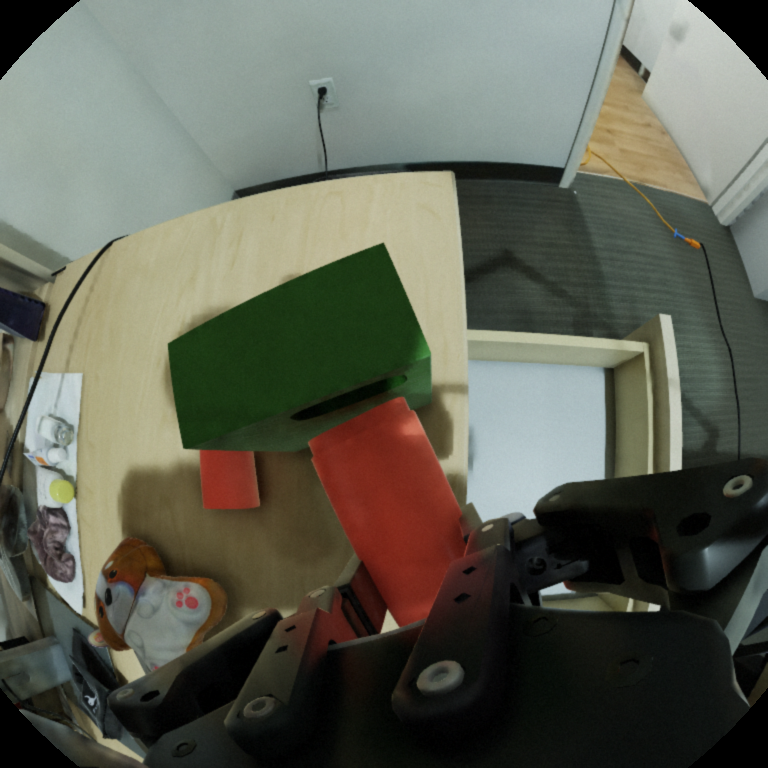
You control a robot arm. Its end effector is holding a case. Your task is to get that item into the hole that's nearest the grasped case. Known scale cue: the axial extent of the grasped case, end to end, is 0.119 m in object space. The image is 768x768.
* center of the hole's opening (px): (348, 399)
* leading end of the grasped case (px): (356, 421)
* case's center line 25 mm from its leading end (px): (384, 481)
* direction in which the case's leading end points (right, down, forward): [-0.42, -0.87, 0.24]
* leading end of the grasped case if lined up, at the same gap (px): (354, 417)
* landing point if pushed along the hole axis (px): (350, 404)

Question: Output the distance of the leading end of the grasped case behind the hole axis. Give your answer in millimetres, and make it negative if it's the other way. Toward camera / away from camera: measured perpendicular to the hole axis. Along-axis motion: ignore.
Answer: 10.7

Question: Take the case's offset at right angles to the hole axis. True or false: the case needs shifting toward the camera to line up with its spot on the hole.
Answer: True
